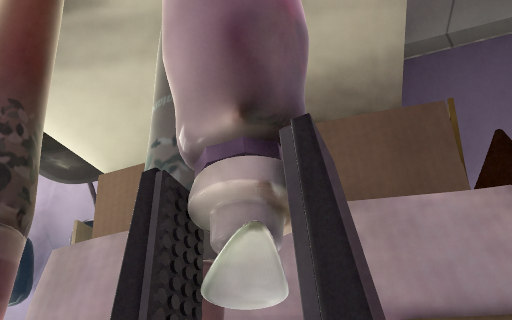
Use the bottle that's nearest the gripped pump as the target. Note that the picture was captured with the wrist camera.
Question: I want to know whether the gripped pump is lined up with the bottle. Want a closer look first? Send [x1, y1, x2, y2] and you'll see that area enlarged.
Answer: [120, 20, 400, 300]
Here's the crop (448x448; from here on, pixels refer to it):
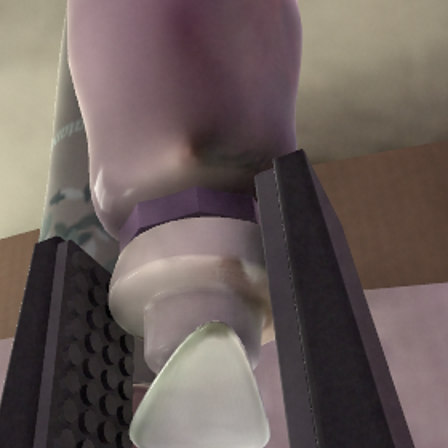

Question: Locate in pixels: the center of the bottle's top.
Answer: (197, 251)

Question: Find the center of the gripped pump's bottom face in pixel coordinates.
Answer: (210, 271)

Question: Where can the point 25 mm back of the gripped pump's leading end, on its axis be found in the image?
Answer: (209, 418)

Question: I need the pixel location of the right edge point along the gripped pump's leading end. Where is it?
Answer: (304, 269)

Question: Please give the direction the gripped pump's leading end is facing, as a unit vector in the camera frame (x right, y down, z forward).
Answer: [0.00, -0.78, 0.63]

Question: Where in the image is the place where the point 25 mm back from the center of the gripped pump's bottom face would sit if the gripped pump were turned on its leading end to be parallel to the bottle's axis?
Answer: (225, 426)

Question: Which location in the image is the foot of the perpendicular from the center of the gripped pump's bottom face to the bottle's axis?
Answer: (199, 277)

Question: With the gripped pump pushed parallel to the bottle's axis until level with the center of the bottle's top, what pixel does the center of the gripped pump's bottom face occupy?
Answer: (208, 245)

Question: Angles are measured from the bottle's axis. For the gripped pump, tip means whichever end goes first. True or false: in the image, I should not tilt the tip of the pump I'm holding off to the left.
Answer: False

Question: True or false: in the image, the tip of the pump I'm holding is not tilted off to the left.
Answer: True

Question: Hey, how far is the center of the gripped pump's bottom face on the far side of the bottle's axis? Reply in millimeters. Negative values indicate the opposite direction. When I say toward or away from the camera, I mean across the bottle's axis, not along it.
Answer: -2.1

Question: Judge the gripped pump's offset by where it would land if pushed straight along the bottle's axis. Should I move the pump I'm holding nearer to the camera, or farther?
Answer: I should move it farther.

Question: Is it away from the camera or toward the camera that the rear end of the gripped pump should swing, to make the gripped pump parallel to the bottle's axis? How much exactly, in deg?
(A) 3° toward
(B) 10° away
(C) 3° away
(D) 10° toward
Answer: B
